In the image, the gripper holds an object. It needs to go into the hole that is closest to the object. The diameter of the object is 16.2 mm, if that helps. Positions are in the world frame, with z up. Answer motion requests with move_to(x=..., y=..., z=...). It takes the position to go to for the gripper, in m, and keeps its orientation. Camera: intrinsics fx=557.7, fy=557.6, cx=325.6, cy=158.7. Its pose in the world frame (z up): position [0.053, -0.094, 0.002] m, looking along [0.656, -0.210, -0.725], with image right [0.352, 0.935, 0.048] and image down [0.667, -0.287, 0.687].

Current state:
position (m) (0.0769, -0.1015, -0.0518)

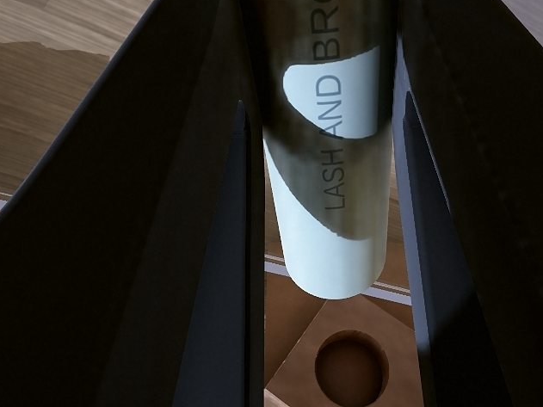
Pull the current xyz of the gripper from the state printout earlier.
(0.0769, -0.1015, -0.0518)

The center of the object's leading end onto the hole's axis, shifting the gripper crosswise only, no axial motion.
move_to(x=0.0832, y=-0.0885, z=-0.0521)

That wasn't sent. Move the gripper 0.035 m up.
move_to(x=0.0769, y=-0.1015, z=-0.0168)
